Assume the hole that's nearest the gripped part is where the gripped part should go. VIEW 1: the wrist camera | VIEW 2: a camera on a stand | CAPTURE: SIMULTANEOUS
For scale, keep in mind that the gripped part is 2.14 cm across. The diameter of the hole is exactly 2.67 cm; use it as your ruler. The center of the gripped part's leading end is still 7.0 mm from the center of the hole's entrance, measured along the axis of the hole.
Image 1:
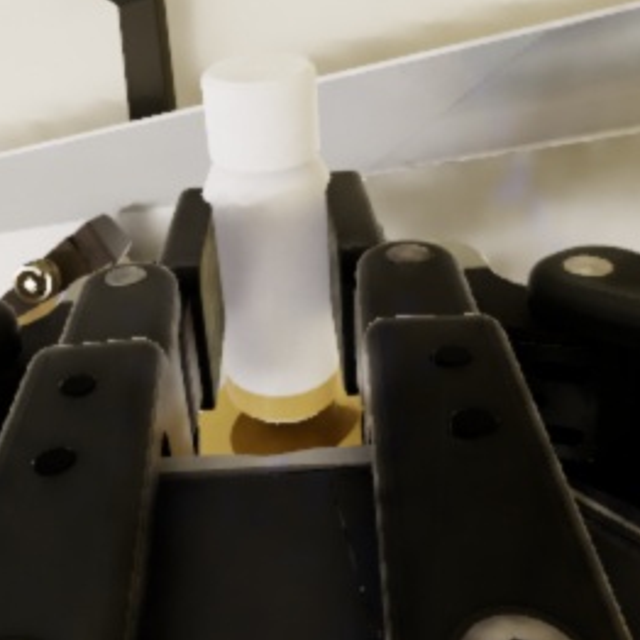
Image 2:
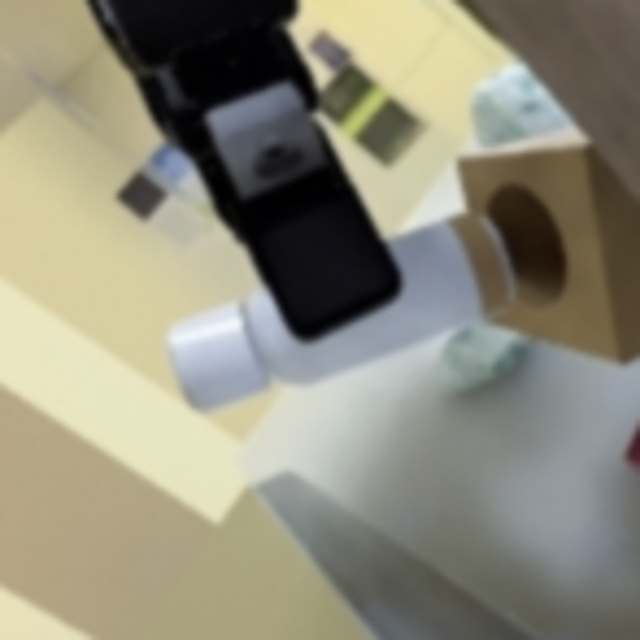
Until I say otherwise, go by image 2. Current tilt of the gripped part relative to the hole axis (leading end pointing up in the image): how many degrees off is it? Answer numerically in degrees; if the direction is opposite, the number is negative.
1

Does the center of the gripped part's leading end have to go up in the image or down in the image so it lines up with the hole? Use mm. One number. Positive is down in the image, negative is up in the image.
0

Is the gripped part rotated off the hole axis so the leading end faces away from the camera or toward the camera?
toward
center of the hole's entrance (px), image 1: (294, 419)
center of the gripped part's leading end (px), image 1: (284, 390)
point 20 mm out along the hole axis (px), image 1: (260, 336)
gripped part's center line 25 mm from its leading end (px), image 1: (275, 279)
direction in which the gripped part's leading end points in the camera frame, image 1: [0.09, 0.87, 0.49]
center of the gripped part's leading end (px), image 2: (495, 258)
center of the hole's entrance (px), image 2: (523, 247)
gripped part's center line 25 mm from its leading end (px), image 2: (378, 300)
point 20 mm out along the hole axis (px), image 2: (440, 276)
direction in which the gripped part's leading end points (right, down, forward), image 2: [0.93, -0.33, 0.18]
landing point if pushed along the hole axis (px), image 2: (522, 248)
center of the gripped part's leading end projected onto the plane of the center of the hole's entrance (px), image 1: (295, 419)
